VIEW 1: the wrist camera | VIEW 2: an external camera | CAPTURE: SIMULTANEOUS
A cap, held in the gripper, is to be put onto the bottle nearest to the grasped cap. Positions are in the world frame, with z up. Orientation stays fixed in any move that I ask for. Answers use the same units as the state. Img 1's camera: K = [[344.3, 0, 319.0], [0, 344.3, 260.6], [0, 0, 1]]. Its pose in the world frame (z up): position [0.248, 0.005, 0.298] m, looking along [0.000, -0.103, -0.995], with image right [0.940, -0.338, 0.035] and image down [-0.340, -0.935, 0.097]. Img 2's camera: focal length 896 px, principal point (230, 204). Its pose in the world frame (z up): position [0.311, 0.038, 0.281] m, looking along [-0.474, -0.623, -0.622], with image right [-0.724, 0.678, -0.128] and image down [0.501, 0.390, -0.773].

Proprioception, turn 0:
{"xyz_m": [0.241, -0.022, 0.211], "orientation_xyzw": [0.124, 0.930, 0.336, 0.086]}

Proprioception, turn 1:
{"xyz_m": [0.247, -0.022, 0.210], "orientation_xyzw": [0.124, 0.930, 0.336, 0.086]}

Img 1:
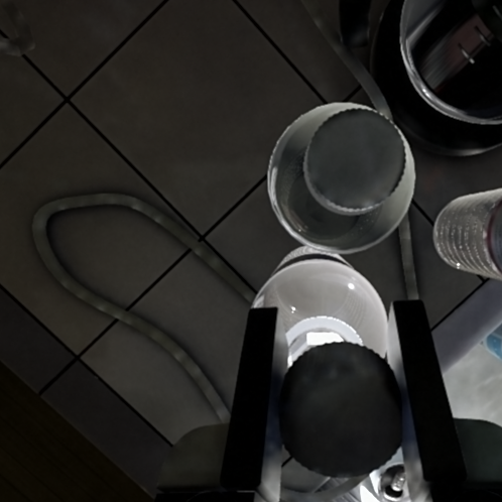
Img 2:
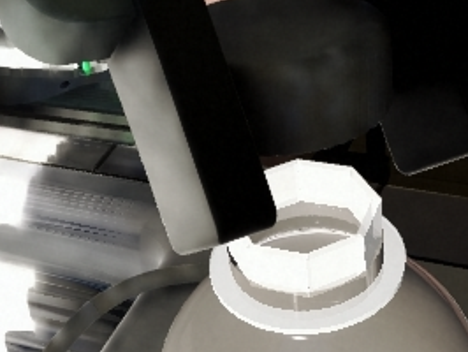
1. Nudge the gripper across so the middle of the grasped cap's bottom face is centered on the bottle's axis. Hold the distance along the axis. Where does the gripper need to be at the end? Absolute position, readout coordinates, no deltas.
[0.242, -0.025, 0.210]
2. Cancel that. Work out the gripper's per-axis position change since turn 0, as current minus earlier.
[0.006, 0.000, -0.001]
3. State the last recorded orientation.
[0.124, 0.930, 0.336, 0.086]
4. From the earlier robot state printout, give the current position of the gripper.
[0.247, -0.022, 0.210]
